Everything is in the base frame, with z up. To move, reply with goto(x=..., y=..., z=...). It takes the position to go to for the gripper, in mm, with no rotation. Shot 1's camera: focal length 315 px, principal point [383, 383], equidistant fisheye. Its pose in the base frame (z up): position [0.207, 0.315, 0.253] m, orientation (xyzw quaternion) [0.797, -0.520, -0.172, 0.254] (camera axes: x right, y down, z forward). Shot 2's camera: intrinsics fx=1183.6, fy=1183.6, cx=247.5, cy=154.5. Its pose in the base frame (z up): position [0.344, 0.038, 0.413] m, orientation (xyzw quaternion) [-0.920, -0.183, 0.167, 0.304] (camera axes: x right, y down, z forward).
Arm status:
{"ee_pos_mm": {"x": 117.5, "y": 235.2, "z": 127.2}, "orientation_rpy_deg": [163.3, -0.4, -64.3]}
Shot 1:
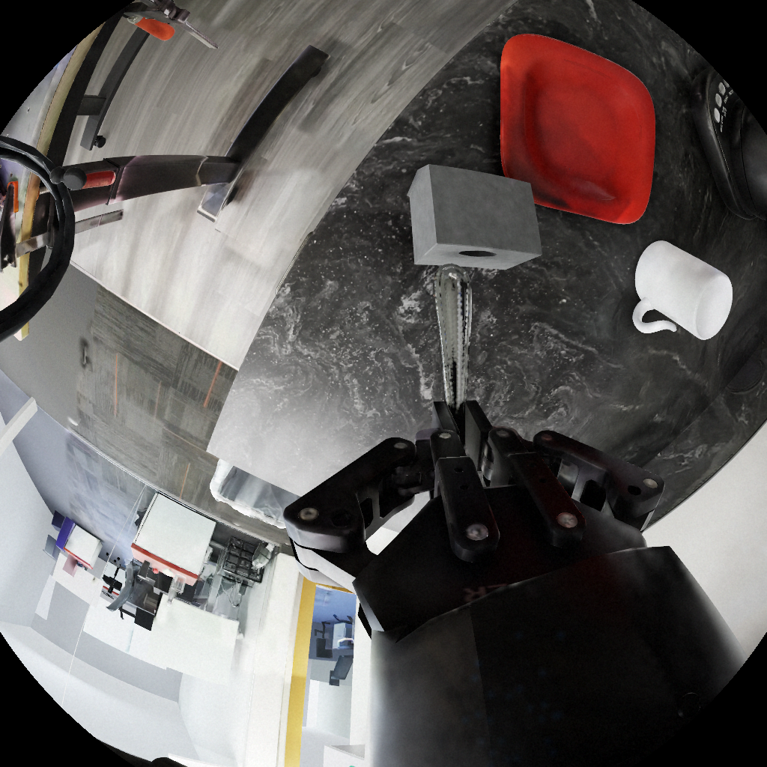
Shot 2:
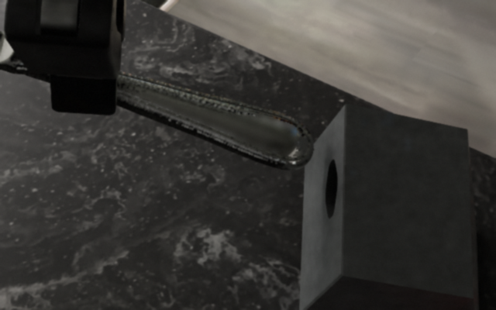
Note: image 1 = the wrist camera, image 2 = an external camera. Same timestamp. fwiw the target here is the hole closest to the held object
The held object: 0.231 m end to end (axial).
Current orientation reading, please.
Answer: [163.3, -0.4, -64.3]
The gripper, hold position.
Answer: goto(x=117.5, y=235.2, z=127.2)
